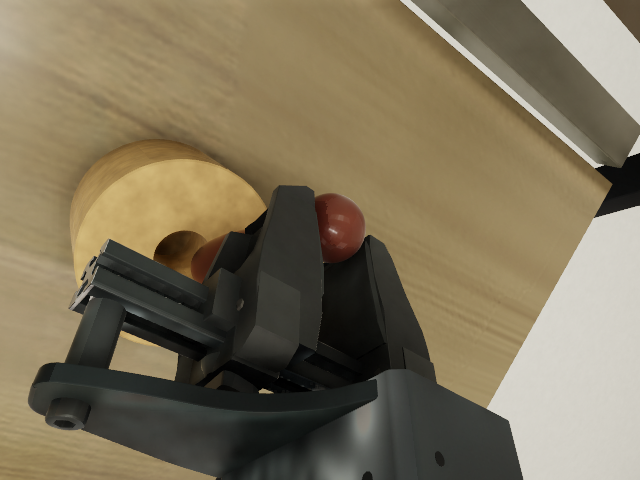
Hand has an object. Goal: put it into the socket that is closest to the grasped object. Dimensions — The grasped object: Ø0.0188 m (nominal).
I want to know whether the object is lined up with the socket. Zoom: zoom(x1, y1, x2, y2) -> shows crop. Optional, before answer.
zoom(100, 180, 290, 370)
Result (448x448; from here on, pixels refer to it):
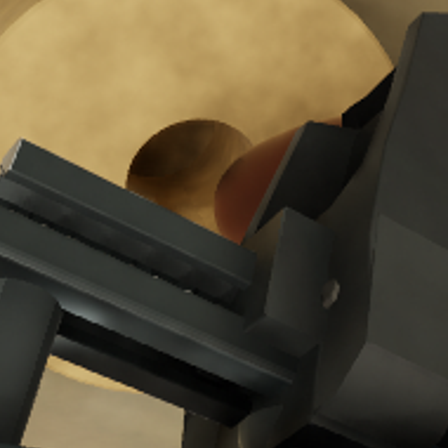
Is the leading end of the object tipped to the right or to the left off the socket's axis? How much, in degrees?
Left, 18°
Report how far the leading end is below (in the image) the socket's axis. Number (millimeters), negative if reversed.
3.1
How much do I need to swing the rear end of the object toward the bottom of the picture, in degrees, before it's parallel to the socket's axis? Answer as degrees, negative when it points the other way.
26
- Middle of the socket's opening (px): (196,184)
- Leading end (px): (262,210)
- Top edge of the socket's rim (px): (190,119)
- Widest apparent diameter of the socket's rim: 141 px
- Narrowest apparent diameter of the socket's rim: 126 px
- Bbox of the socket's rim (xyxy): [125, 119, 264, 248]
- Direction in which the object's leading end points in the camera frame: [-0.64, 0.21, 0.74]
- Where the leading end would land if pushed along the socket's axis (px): (252,195)
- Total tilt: 33°
